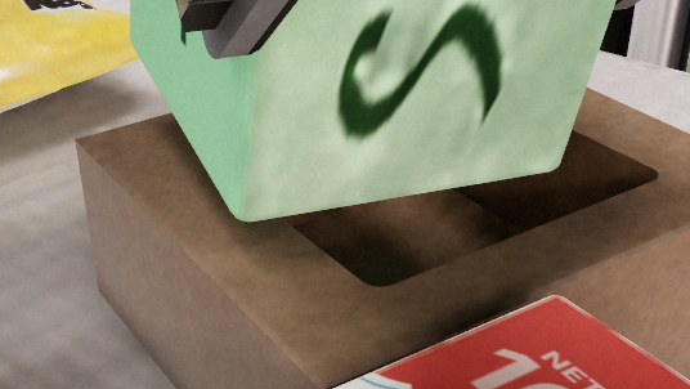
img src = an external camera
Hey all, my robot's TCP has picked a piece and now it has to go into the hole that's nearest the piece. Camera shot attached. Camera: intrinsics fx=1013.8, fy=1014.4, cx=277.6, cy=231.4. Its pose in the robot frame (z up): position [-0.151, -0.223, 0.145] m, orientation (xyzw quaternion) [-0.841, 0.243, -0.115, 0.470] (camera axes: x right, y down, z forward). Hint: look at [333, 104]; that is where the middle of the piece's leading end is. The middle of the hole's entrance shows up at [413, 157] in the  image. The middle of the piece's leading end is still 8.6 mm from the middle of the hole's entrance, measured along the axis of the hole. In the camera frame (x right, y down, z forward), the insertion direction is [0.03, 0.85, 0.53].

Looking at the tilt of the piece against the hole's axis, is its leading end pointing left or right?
Left
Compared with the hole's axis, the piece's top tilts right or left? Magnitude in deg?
8° right
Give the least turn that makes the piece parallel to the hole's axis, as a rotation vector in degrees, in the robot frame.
[-10, -3, 0]
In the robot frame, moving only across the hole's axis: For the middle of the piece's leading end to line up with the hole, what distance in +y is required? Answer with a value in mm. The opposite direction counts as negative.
-16
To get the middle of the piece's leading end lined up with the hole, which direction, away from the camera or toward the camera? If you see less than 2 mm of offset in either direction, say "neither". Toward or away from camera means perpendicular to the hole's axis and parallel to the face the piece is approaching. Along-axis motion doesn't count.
Toward
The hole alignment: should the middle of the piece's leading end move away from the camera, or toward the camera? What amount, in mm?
7 mm toward
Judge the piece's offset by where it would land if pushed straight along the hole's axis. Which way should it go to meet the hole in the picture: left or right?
Right
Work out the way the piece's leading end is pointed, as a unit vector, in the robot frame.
[-0.05, 0.18, -0.98]
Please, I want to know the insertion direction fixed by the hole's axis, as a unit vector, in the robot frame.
[0.00, 0.00, -1.00]
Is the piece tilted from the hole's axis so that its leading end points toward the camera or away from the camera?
Away
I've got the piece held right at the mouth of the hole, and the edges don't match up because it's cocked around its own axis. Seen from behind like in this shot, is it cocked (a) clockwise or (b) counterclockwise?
a
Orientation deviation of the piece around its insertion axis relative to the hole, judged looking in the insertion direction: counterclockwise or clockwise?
clockwise
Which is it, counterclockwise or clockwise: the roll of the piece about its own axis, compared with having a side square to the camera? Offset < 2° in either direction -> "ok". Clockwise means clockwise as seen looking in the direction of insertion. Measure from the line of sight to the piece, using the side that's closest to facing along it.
Counterclockwise
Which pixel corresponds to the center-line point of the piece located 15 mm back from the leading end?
[343, 43]
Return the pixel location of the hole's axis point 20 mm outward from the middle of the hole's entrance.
[416, 69]
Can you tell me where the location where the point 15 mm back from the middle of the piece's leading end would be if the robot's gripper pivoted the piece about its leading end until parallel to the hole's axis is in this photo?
[332, 38]
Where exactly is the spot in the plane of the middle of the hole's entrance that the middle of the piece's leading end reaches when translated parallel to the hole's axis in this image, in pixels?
[333, 140]
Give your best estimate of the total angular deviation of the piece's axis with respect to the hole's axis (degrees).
11
